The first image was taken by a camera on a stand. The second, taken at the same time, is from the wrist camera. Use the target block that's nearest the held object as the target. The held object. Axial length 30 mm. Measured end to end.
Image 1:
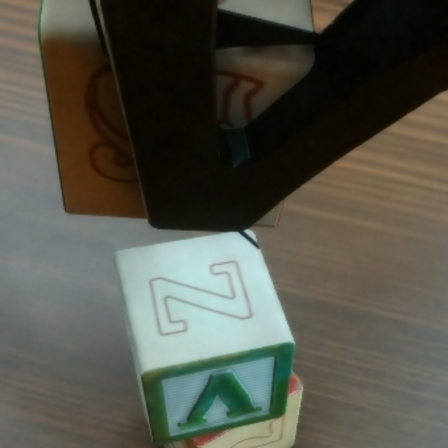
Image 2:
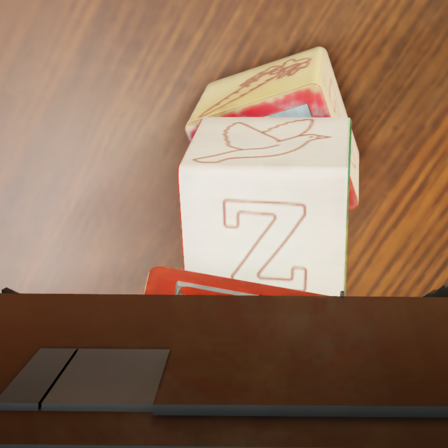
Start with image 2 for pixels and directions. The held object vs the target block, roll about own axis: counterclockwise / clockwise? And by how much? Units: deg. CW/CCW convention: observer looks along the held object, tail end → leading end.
Clockwise, 12°

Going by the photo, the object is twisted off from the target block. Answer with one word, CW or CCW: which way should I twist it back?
CCW

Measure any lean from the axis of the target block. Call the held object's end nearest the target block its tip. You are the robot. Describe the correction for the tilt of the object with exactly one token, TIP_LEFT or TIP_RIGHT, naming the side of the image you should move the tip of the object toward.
TIP_RIGHT

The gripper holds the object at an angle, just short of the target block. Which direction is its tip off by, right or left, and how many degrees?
Left, 6 degrees

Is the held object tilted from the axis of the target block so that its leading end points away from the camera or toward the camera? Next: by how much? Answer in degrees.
Away, 5°

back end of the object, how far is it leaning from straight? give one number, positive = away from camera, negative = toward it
-5°

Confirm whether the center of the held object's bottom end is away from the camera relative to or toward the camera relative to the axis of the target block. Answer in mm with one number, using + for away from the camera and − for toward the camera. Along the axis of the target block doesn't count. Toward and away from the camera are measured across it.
3

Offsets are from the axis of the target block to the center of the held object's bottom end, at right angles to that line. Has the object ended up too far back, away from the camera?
Yes

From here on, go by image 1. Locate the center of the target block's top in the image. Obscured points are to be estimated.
[201, 294]

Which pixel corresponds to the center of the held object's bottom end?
[174, 147]

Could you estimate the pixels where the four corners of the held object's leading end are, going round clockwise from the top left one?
[77, 67], [266, 88], [277, 233], [64, 219]

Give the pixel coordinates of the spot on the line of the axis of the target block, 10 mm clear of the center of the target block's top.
[199, 259]

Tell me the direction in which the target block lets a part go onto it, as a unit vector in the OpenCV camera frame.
[-0.11, 0.54, 0.84]

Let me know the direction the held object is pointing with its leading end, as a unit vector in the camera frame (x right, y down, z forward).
[-0.21, 0.44, 0.87]

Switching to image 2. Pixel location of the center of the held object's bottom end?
[235, 370]

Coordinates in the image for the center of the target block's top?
[262, 244]

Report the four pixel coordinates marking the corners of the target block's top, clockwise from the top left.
[175, 168], [350, 170], [345, 317], [184, 309]

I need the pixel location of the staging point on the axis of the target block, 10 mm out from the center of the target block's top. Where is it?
[256, 270]

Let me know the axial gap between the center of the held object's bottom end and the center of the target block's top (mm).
36 mm

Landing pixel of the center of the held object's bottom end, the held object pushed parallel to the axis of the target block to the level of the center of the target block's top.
[260, 258]

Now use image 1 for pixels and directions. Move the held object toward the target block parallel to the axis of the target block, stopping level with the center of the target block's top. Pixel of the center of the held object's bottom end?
[185, 295]

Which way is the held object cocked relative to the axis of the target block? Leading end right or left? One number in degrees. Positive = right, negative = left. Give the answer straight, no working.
-5

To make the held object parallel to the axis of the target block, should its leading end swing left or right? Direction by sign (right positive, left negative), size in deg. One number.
5
